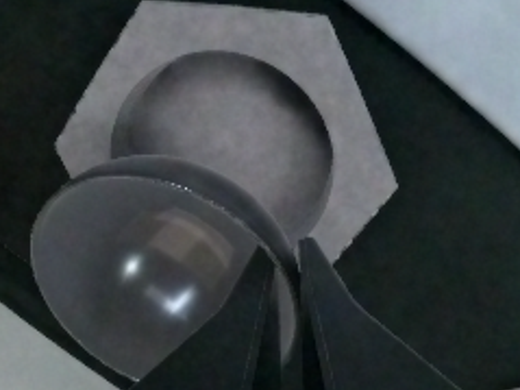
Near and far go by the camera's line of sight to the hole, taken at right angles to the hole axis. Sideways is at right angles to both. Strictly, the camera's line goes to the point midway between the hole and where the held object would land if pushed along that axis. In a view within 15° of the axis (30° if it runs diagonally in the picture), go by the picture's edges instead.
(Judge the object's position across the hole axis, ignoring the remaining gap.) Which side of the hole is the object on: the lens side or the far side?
the far side
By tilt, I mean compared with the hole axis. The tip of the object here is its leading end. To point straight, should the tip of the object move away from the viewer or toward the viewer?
away
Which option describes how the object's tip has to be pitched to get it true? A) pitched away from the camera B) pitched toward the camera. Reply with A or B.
A
